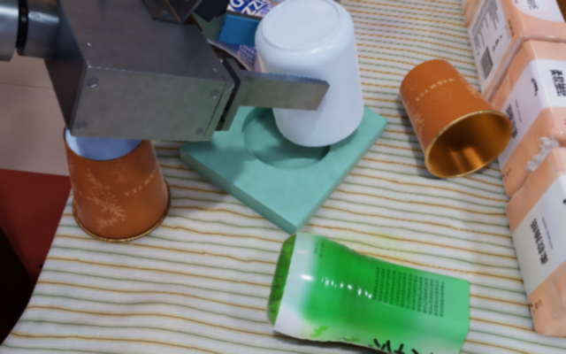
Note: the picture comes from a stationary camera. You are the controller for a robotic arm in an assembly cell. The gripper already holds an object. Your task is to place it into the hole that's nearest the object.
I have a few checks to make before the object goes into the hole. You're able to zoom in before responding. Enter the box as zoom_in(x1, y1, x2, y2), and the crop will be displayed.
zoom_in(190, 0, 470, 280)
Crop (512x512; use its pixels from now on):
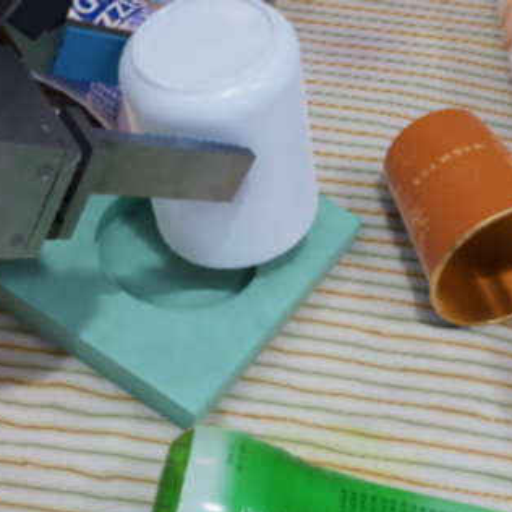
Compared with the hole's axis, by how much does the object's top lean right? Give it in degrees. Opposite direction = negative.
-16
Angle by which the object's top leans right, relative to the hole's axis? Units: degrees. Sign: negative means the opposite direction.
-16
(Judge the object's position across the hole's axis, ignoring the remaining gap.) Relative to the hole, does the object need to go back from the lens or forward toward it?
Forward toward the lens, 19.3 mm.
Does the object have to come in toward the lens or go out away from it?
in
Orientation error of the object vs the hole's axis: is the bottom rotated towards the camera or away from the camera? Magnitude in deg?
away, 3°
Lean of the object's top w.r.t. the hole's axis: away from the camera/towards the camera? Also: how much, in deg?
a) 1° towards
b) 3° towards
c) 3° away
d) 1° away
b
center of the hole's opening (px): [178, 243]
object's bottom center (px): [236, 206]
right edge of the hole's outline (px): [261, 258]
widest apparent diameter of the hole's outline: 168 px
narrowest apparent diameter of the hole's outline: 126 px
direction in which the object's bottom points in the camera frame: [0.19, 0.58, 0.79]
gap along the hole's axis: 10.8 mm
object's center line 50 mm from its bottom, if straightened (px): [254, 126]
